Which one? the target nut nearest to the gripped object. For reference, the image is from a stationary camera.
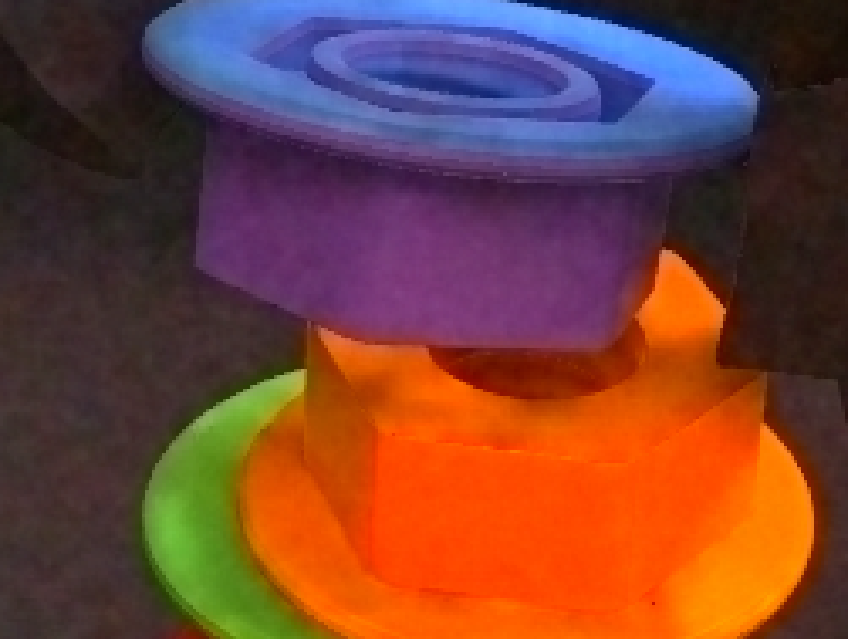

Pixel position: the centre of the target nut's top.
x=535, y=334

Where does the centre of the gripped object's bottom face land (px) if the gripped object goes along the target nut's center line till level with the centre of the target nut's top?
x=426, y=342

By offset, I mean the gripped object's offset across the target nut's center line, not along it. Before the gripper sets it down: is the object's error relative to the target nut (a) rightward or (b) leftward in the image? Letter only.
b

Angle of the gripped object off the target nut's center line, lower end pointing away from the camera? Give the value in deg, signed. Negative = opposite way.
-13

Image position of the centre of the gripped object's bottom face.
x=428, y=276

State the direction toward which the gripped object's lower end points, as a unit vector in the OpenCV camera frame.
[-0.12, 0.94, 0.32]

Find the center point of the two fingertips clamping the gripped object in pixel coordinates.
x=470, y=263

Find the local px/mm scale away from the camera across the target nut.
9.1

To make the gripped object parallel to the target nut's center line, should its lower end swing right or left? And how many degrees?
4 degrees right

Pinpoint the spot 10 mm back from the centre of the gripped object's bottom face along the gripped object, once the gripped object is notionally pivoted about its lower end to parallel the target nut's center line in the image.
x=434, y=120

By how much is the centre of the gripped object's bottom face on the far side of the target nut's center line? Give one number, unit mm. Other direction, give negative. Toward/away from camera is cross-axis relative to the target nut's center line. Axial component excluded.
-1.5

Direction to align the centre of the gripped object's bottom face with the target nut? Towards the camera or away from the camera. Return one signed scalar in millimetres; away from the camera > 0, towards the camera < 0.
1.5
